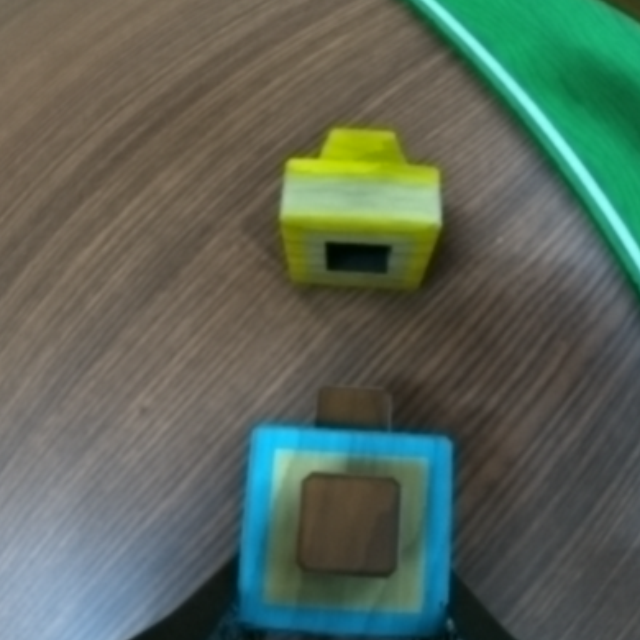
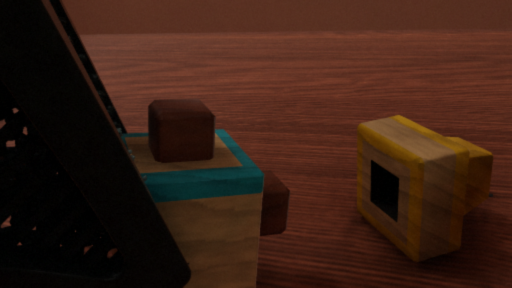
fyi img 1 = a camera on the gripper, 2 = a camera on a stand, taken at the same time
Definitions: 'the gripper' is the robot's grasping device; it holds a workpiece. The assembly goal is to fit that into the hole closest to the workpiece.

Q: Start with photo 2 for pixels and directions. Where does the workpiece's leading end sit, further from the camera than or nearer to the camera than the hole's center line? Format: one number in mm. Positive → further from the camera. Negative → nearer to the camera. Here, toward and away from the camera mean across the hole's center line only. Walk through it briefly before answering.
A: Photo 2: leading end at [280, 200], hole at [383, 190]
Photo 1: leading end at [353, 396], hole at [357, 258]
Let g be the gap along the axis, d the offset away from photo 2's camera, and s the offset downward in photo 2
s ≈ -4.1 mm
In photo 2 it looks 26.3 mm out along the axis: 0.87 g + 0.49 d + 0.01 s = 26.3
In photo 1 it looks 0.4 mm across the axis (right is positive): -0.86 d + 0.51 s = 0.4
Solving: g = 31.9 mm, d = -2.9 mm
Answer: -2.9
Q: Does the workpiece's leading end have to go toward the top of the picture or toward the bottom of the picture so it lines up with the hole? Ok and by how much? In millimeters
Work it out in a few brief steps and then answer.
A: Leading end at [280, 200], hole at [383, 190]
Gap along the axis ≈ 31.9 mm
Pushed straight in, it lands at [384, 175]
Its miss has a component of 14.5 px toward the top of the picture
Scale that way ≈ 3.54 px/mm
Offset = 14.5 / 3.54 = 4.1 mm
Answer: Down, 4.1 mm
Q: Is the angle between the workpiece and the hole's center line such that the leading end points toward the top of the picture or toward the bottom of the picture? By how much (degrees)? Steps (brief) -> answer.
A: Leading end at [280, 200]
30 mm back along its center line: [167, 212]
If it were straight, that would be at [168, 228]
The difference has a component of 16.1 px toward the top of the picture
At about 4.09 px/mm, that's 16.1 / 4.09 = 3.9 mm
Its back end leans asin(3.9 / 30) = 7° that way, so its leading end points toward the bottom of the picture
Answer: Down, 7°
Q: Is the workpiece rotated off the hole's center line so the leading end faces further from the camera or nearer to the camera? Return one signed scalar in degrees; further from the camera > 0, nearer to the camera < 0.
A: 4
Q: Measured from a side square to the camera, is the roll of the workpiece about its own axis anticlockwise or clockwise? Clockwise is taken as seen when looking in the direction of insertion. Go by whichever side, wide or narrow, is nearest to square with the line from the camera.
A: Clockwise
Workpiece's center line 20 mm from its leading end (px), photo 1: [347, 500]
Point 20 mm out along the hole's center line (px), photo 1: [353, 344]
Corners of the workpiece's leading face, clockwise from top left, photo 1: [317, 380], [392, 385], [385, 409], [319, 405]
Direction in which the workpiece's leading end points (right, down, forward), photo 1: [0.06, -0.96, 0.28]
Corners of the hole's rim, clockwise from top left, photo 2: [370, 159], [399, 178], [397, 223], [370, 201]
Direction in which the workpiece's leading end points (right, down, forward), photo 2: [0.94, -0.05, 0.33]
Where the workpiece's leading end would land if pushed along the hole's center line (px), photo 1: [360, 248]
